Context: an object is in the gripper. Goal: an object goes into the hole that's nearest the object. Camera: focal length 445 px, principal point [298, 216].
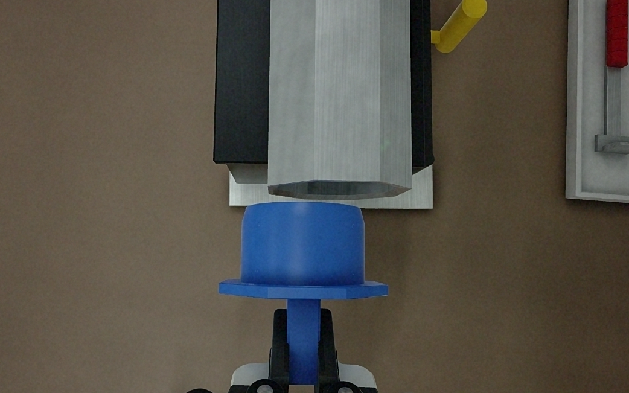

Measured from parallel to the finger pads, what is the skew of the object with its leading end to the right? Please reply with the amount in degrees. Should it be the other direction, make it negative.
-1.5
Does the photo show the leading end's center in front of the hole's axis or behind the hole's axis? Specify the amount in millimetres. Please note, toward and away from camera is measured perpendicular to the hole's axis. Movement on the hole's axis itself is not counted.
Hard to tell from this view: probably between 14.0 mm in front and 1.0 mm in front. A closer look or another angle would help.
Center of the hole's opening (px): [336, 191]
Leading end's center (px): [303, 208]
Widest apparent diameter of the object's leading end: 116 px
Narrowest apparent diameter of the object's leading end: 13 px
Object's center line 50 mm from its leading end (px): [301, 335]
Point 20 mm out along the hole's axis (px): [336, 238]
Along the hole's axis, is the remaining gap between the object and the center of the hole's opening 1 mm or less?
No
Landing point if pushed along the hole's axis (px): [303, 187]
